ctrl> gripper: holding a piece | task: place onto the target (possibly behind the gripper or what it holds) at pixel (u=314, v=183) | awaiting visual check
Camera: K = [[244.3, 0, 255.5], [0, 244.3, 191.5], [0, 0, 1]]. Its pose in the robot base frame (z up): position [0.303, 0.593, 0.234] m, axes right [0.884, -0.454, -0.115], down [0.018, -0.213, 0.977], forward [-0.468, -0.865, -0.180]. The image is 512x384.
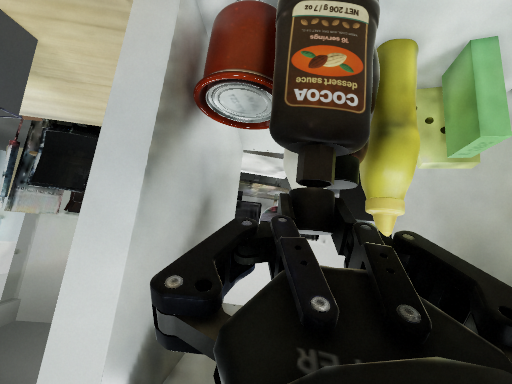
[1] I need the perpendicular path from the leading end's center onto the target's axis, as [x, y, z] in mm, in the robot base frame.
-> [1.9, 0.2, 0.0]
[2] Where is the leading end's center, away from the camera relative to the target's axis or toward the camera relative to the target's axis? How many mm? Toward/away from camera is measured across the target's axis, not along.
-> Hard to tell from this view: somewhere between 3.0 mm toward and 10.0 mm away. A closer look or another angle would help.
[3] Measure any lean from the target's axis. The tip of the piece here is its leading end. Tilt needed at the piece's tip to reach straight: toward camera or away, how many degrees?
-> Toward, 3°
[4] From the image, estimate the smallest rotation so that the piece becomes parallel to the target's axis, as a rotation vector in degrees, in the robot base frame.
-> [2, -3, 0]
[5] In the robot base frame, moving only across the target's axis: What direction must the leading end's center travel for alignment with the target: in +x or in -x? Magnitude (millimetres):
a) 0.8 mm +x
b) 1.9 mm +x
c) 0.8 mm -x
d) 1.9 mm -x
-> b
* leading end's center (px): (311, 193)
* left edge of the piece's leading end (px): (288, 192)
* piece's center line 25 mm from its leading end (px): (309, 230)
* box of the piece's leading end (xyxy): [288, 186, 334, 198]
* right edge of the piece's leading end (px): (335, 194)
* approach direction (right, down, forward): [0.12, -0.98, 0.18]
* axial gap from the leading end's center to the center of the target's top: 6.4 mm
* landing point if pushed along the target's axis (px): (311, 183)
